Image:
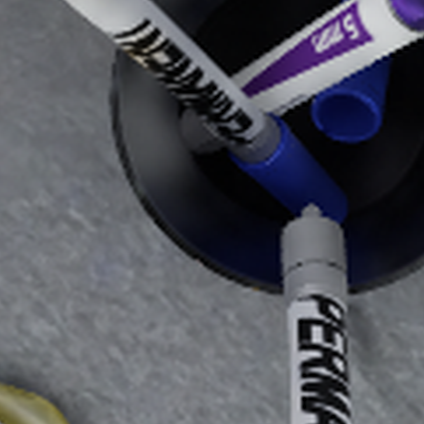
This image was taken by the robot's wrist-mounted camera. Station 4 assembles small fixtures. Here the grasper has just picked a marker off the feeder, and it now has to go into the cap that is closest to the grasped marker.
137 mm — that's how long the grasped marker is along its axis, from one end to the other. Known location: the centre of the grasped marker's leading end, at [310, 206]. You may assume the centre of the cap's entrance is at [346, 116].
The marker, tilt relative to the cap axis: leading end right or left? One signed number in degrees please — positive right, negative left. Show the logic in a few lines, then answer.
Leading end at [310, 206]
50 mm back along its center line: [321, 414]
If it were straight, that would be at [262, 401]
The difference has a component of 60.7 px right
At about 5.39 px/mm, that's 60.7 / 5.39 = 11.3 mm
Its back end leans asin(11.3 / 50) = 13° that way, so its leading end points left
Answer: -13
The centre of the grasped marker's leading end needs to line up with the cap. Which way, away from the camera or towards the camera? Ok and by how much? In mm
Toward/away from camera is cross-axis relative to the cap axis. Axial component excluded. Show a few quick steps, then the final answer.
Leading end at [310, 206], cap at [346, 116]
Gap along the axis ≈ 35.5 mm
Pushed straight in, it lands at [336, 100]
Its miss has a component of 13.8 px towards the camera
Scale that way ≈ 3.09 px/mm
Offset = 13.8 / 3.09 = 4.5 mm
Answer: 4.5 mm away
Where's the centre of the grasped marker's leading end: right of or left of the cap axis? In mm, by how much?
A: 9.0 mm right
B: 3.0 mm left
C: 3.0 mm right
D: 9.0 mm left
B
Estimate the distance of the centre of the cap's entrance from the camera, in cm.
24.6 cm
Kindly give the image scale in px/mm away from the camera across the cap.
3.0
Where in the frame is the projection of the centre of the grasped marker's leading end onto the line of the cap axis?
[321, 223]
